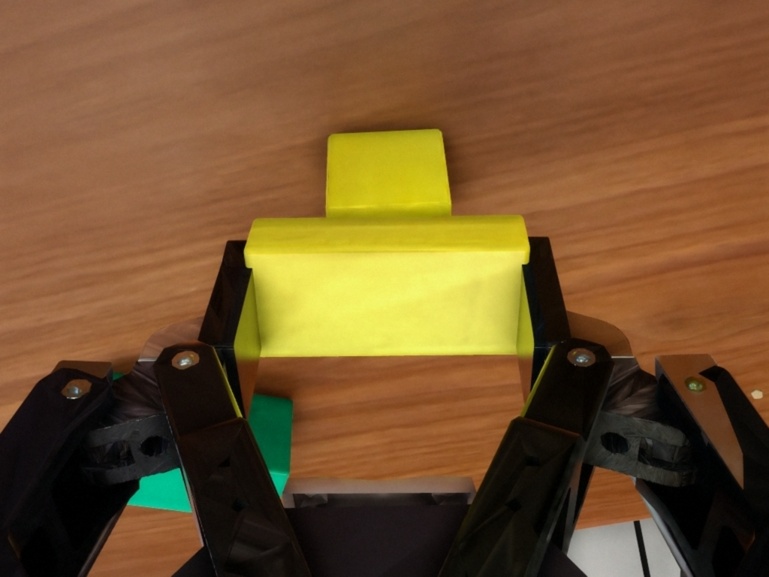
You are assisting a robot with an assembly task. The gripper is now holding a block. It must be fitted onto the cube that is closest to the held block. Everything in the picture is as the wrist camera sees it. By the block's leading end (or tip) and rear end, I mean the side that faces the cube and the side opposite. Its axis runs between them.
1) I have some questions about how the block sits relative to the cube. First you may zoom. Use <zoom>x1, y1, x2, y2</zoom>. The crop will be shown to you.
<zoom>200, 80, 560, 440</zoom>
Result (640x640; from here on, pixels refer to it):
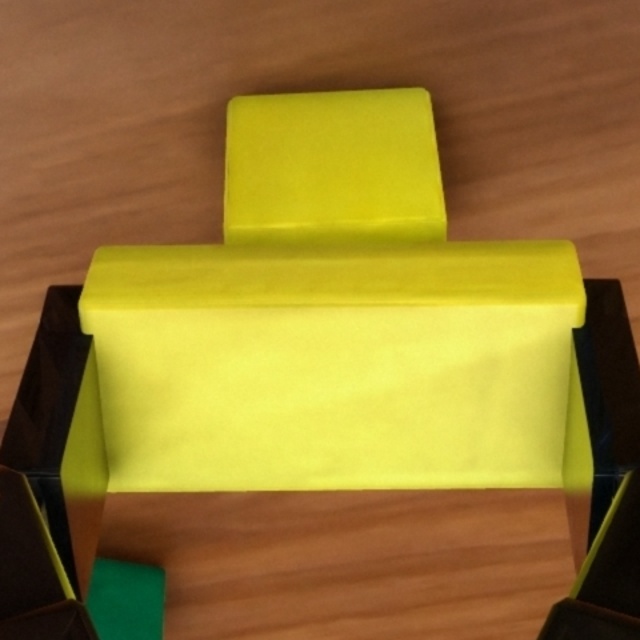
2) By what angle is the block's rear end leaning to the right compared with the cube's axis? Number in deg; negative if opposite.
-3
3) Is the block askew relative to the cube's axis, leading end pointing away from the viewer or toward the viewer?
away
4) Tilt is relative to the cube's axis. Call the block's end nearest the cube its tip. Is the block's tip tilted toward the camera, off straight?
No.
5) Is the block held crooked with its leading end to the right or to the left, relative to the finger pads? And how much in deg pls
0°
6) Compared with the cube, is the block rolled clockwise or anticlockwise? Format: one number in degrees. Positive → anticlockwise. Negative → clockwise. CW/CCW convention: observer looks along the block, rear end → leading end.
-1
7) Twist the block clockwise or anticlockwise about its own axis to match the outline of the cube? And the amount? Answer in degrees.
anticlockwise, 1°
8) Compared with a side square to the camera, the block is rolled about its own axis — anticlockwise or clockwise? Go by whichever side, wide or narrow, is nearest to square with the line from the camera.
anticlockwise
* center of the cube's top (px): (335, 306)
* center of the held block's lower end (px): (336, 337)
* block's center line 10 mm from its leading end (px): (334, 379)
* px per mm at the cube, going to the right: 7.5
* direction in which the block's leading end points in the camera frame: [0.02, -0.54, 0.84]
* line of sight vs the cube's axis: 42°
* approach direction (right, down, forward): [-0.04, -0.69, 0.72]
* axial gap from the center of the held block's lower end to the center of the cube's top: 6 mm
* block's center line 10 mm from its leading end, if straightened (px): (339, 391)
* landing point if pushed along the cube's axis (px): (334, 307)
